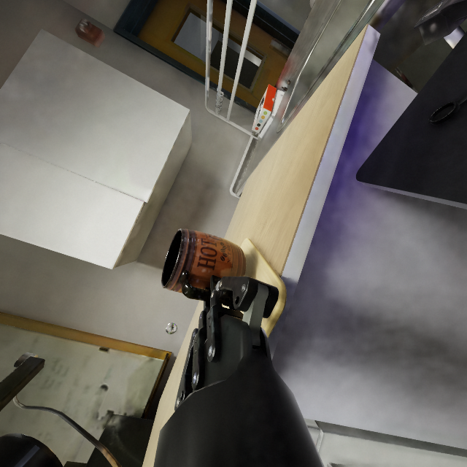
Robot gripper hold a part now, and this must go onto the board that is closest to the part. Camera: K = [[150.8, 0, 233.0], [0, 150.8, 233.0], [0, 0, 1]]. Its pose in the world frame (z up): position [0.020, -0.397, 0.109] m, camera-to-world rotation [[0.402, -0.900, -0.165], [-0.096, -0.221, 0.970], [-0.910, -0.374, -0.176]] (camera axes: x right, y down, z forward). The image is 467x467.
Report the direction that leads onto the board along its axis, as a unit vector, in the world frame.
[0.00, 0.00, -1.00]
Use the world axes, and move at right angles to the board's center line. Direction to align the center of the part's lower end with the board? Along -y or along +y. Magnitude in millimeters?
Can't tell exactly from this view: somewhere between 2 mm +y and 16 mm +y. I'd look again from closer, or from another side.
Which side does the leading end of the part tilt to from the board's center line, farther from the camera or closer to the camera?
farther
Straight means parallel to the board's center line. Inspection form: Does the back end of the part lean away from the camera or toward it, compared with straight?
The back end leans 20° toward the camera.
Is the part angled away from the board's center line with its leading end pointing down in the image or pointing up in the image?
up
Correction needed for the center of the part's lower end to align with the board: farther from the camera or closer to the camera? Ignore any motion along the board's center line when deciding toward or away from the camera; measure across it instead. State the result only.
farther
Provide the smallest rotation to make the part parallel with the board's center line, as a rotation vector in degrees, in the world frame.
[-20, -3, 0]
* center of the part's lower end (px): (231, 269)
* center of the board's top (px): (240, 286)
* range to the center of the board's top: 30.3 cm
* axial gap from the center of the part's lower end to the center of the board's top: 32 mm
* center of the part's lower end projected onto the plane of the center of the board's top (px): (247, 275)
